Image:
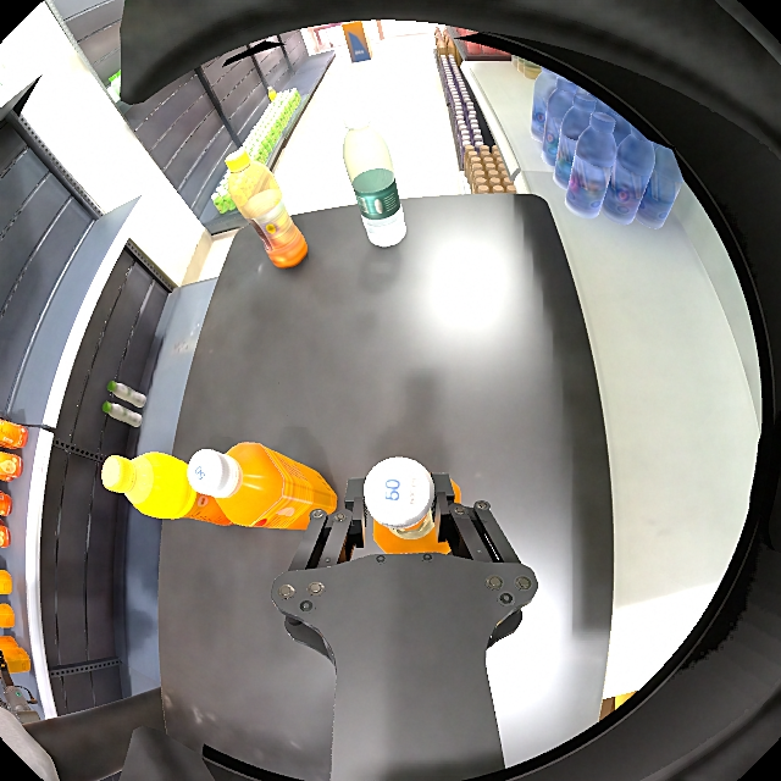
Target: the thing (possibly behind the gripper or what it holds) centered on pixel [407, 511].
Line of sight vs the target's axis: 8°
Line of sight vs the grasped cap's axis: 9°
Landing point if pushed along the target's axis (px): (405, 501)
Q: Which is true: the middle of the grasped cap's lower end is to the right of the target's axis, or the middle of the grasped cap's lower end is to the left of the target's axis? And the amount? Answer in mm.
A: Left, 1.0 mm
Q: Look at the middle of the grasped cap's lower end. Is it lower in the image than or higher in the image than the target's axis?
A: Higher
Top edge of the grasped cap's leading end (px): (398, 466)
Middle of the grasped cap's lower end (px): (398, 497)
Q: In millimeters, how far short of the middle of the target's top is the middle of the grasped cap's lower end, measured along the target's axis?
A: Can't tell exactly from nearly end-on: probably 17 to 39 mm. A look from the side would help.
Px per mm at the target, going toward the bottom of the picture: 1.7
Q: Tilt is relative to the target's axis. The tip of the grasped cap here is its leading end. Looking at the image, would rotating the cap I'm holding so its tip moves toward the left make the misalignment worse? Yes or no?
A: Yes
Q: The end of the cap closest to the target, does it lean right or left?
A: It leans left.
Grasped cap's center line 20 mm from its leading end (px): (399, 490)
